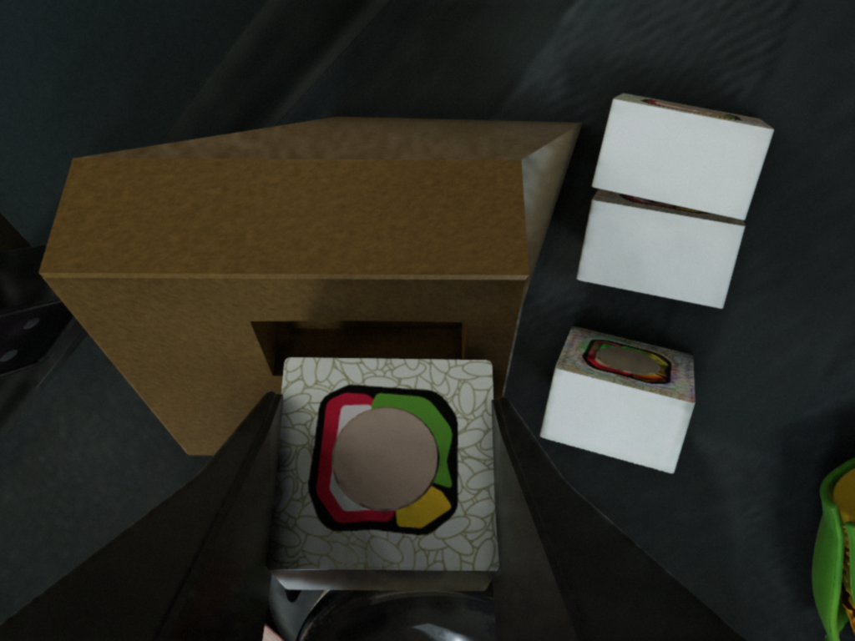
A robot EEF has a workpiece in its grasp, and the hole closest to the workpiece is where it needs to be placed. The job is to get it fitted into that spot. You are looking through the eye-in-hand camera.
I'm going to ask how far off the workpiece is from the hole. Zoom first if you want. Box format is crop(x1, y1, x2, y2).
crop(90, 181, 550, 641)
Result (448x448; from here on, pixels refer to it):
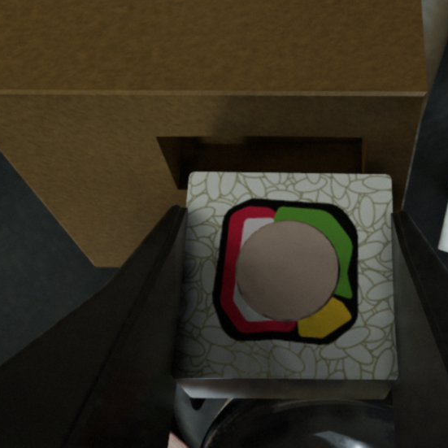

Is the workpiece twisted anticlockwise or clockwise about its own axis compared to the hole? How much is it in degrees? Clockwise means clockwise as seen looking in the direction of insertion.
1 degree clockwise

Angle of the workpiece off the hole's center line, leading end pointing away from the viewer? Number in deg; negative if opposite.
-2

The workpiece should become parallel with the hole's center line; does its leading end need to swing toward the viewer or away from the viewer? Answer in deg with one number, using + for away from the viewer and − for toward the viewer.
+2

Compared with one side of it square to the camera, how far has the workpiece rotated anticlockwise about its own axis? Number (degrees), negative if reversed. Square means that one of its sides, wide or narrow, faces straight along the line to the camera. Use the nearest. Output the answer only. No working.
+2

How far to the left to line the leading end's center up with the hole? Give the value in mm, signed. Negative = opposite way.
+5.3

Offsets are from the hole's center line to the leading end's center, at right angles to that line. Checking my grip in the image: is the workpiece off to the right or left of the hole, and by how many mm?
Right, 5.3 mm

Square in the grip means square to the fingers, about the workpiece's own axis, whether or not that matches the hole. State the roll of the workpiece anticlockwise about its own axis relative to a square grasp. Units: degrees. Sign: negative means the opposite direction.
+1

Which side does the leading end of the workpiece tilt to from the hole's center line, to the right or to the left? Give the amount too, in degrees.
0 degrees

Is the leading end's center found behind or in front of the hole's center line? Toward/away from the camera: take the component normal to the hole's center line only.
behind

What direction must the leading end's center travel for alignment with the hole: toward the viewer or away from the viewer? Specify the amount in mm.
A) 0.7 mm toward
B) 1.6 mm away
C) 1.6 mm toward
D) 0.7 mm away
C

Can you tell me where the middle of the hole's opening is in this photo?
x=266, y=165

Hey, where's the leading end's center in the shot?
x=291, y=195

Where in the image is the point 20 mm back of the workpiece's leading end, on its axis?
x=288, y=296

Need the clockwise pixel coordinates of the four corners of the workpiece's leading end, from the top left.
x=189, y=171, x=391, y=174, x=381, y=216, x=203, y=213

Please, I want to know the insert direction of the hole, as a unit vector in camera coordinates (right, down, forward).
[0.01, -0.87, 0.49]

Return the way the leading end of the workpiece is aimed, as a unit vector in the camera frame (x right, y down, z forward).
[0.00, -0.89, 0.46]

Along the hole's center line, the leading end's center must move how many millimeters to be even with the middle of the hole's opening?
5.4 mm

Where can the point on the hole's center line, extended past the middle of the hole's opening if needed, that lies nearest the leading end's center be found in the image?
x=264, y=190

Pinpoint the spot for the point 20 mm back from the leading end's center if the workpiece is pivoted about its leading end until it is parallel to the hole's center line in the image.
x=288, y=295

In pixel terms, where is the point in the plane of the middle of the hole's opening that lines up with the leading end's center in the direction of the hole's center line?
x=292, y=170
